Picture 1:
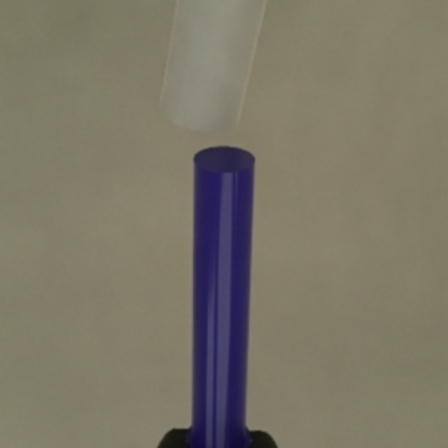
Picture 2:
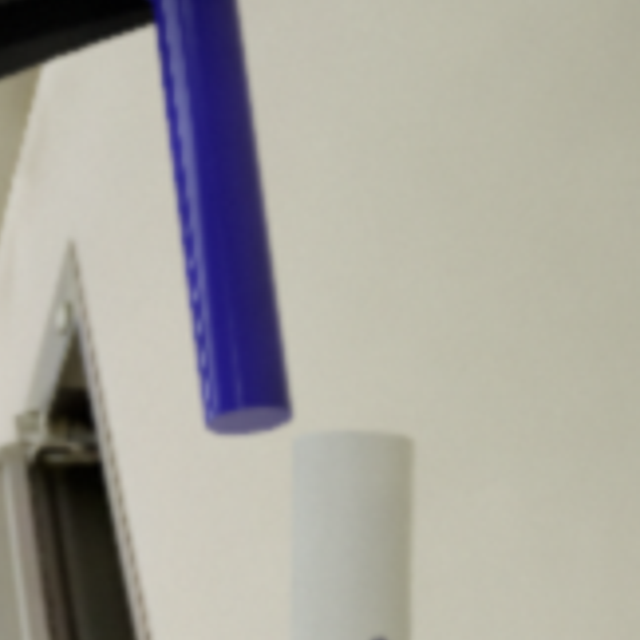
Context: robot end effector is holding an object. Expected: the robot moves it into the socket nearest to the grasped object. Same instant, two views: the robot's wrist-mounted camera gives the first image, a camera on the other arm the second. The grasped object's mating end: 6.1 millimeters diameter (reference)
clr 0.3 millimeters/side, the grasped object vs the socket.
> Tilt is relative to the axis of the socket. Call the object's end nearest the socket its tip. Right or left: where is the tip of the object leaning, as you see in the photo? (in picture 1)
left

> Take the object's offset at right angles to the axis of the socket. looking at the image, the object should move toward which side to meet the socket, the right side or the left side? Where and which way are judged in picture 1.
the left side

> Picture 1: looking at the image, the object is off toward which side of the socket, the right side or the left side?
the right side

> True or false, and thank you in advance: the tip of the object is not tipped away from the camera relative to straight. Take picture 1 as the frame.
False

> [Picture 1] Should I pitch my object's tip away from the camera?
No.

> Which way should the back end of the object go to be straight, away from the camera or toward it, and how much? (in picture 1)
Away from the camera, 5 degrees.

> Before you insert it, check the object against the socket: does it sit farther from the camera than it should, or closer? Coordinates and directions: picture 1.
Closer

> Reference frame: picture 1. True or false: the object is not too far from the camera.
True
